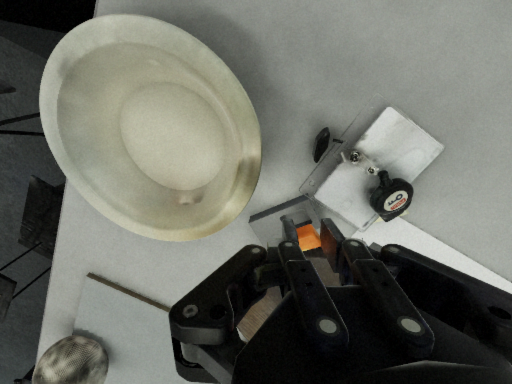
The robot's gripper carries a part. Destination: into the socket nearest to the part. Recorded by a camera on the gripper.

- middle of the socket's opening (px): (295,220)
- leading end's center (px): (303,233)
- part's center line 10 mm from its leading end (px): (304,242)
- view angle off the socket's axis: 33°
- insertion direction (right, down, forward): [0.12, -0.44, 0.89]
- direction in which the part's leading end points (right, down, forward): [0.08, -0.55, 0.83]
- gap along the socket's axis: 20 mm
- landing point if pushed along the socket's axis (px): (301,219)
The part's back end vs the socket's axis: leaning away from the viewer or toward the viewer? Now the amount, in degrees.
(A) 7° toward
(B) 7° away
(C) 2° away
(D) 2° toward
B
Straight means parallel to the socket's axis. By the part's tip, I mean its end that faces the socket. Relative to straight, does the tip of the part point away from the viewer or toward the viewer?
toward
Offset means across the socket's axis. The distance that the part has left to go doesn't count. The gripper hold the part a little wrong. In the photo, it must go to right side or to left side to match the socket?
Left side
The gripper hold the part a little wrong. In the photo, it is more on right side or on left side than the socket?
Right side
